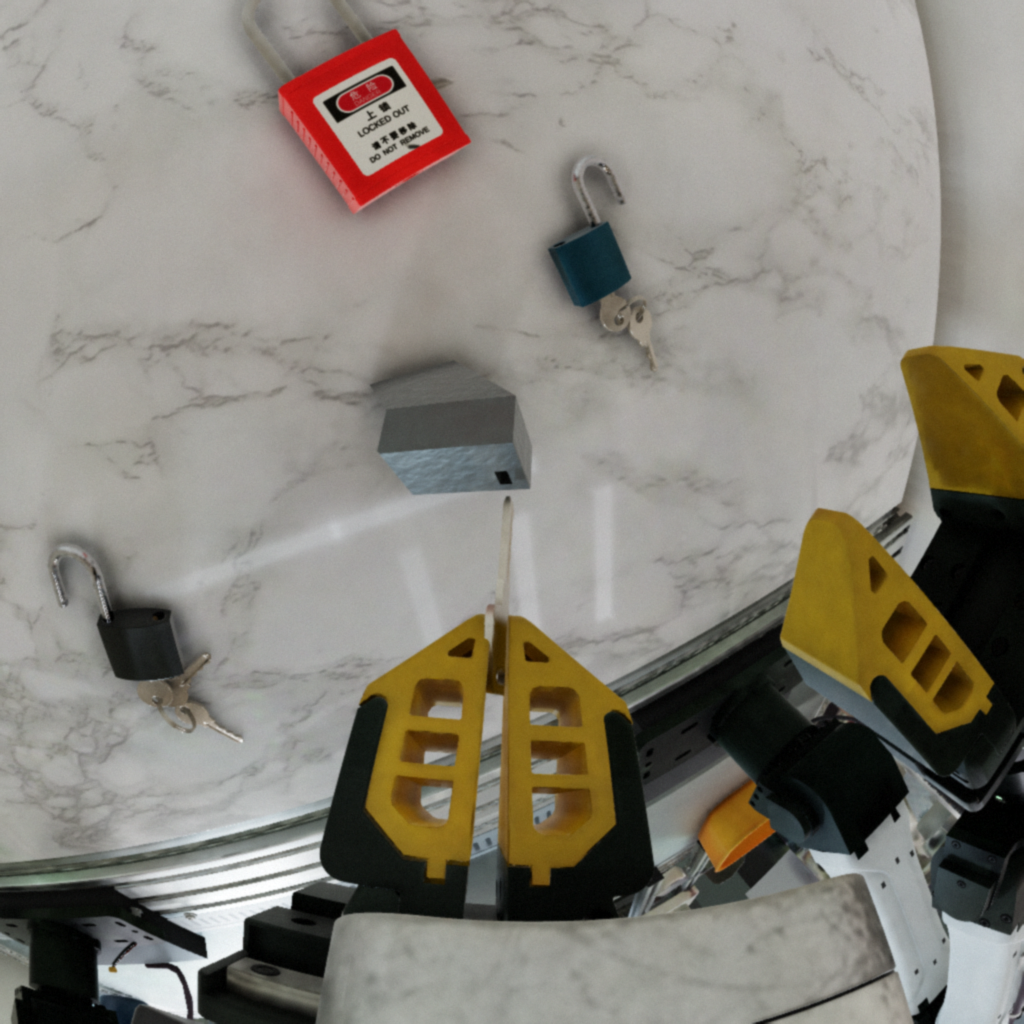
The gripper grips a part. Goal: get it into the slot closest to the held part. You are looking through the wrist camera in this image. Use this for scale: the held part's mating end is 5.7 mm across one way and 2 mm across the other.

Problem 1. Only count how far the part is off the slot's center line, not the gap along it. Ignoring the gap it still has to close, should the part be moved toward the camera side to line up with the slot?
Yes
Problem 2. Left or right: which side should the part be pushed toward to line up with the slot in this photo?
left
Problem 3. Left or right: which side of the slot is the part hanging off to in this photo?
right
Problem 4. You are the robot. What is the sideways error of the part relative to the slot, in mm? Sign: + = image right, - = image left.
+1.9 mm
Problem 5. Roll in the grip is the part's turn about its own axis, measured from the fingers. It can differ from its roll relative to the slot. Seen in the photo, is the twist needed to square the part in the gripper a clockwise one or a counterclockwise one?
It's a clockwise twist.
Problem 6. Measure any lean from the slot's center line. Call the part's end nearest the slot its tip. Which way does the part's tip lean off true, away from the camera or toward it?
Toward
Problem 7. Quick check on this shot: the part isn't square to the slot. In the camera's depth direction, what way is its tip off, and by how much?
Toward the camera, 2.9°
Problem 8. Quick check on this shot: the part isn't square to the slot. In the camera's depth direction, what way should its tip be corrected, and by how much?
Away from the camera, 2.9°
